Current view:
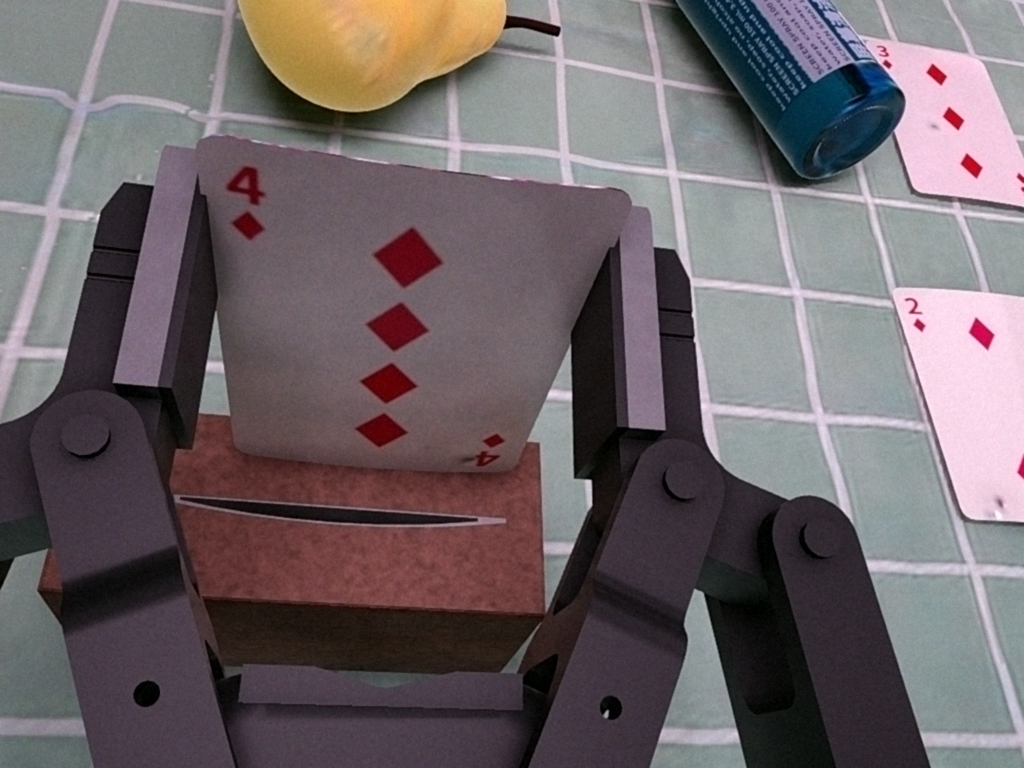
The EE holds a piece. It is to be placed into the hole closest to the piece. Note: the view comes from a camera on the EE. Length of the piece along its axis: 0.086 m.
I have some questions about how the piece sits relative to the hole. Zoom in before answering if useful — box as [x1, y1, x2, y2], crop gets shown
[30, 0, 610, 580]
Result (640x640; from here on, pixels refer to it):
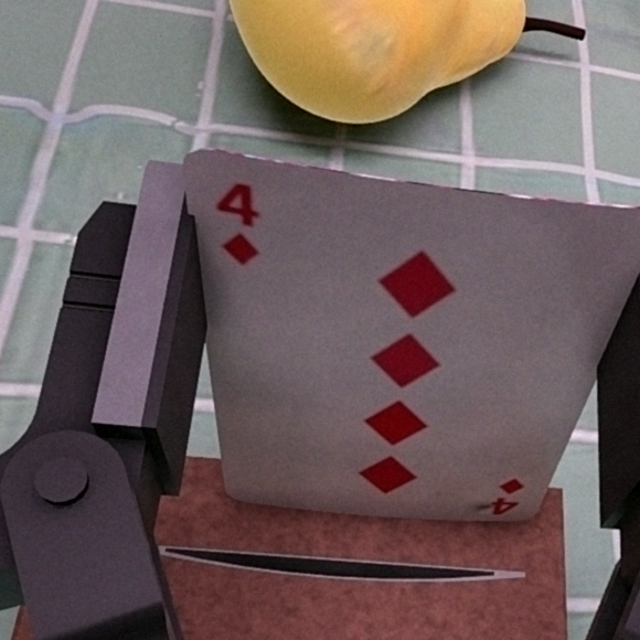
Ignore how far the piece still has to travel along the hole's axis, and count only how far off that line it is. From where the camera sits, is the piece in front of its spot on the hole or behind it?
behind
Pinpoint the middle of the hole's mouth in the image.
(334, 568)
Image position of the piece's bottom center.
(383, 513)
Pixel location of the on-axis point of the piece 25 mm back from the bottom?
(393, 446)
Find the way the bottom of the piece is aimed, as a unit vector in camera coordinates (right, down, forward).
[-0.19, 0.51, 0.84]
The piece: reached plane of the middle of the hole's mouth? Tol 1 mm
yes
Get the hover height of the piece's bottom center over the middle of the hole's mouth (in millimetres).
0
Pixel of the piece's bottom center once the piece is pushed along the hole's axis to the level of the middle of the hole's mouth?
(383, 514)
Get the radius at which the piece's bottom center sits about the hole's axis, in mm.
14
